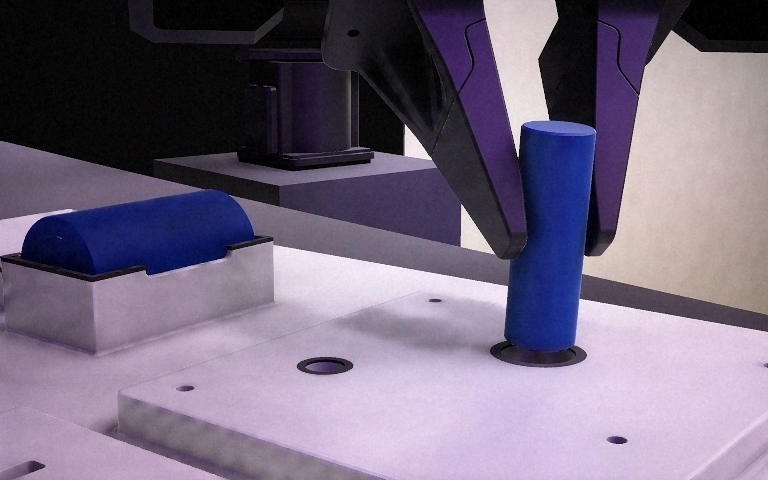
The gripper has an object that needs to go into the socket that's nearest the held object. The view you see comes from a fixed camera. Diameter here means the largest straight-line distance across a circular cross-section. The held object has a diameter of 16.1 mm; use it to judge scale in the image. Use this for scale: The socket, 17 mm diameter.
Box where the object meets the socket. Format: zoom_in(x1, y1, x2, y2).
zoom_in(390, 100, 730, 440)
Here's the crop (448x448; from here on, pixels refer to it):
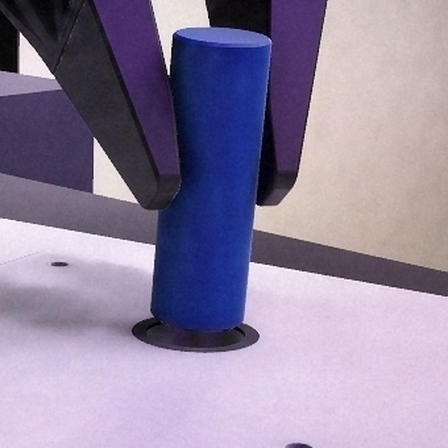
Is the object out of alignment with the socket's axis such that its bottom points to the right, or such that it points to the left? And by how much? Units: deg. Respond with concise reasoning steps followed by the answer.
Bottom at (196, 316)
30 mm back along its center line: (211, 148)
If it were straight, that would be at (202, 145)
The difference has a component of 9.2 px to the right
At about 6.02 px/mm, that's 9.2 / 6.02 = 1.5 mm
Its tail end leans asin(1.5 / 30) = 3° that way, so its bottom points to the left
=> 3° left
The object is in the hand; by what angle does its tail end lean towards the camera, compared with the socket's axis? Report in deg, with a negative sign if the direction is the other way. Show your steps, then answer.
Bottom at (196, 316)
30 mm back along its center line: (211, 148)
If it were straight, that would be at (202, 145)
The difference has a component of 2.1 px nearer to the camera
At about 1.03 px/mm, that's 2.1 / 1.03 = 2.0 mm
Its tail end leans asin(2.0 / 30) = 4° that way, so its bottom points further from the camera
=> 4
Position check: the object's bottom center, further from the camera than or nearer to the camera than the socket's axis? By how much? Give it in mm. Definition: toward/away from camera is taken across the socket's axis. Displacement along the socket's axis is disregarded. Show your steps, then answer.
Bottom at (196, 316), socket at (195, 332)
Gap along the axis ≈ 3.1 mm
Pushed straight in, it lands at (196, 333)
Its miss has a component of 0.7 px nearer to the camera
Scale that way ≈ 1.71 px/mm
Offset = 0.7 / 1.71 = 0.4 mm
=> 0.4 mm nearer
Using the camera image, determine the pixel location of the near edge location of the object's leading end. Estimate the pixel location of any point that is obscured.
(196, 333)
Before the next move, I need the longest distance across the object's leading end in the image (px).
94
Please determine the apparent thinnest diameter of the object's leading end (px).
33
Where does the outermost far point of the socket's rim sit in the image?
(195, 318)
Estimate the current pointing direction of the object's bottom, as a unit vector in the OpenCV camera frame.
[-0.05, 0.96, 0.27]
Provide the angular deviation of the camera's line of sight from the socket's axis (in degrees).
73
